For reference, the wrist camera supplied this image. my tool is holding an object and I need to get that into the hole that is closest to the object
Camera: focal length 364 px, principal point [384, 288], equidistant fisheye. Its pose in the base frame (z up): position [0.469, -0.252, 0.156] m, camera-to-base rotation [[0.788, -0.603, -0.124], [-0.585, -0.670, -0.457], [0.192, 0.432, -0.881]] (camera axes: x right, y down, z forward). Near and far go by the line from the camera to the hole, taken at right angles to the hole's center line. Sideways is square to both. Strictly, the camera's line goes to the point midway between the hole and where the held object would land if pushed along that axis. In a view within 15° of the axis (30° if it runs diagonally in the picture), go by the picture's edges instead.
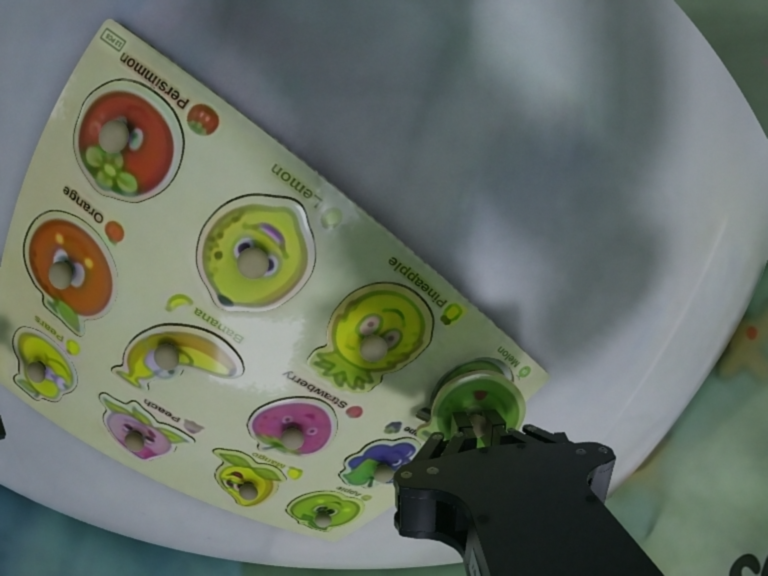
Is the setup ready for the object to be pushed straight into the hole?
No. Swing the object's rear end 4.1° to the right and 16.7° away from the viewer, pivoting on its leading end. Shift the object 3.0 mm to the right and 3.5 mm away from the viewer. Then guide it straight in.

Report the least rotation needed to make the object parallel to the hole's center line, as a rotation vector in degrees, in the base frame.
[17, 1, 0]

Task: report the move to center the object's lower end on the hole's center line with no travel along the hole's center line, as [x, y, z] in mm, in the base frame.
[2.3, -4.0, 0.0]

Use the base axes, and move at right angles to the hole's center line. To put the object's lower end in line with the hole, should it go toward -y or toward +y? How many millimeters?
4.0 mm -y

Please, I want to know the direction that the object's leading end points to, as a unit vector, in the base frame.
[0.02, -0.30, -0.96]

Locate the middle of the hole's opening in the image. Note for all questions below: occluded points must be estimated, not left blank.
[466, 401]

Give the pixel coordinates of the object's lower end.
[470, 421]

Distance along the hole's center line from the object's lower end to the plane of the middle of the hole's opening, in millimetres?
17.3 mm

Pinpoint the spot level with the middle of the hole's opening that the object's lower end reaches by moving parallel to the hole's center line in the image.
[460, 400]

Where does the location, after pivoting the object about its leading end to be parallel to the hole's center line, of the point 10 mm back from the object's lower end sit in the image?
[477, 434]

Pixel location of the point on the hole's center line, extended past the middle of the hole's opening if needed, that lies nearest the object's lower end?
[477, 421]
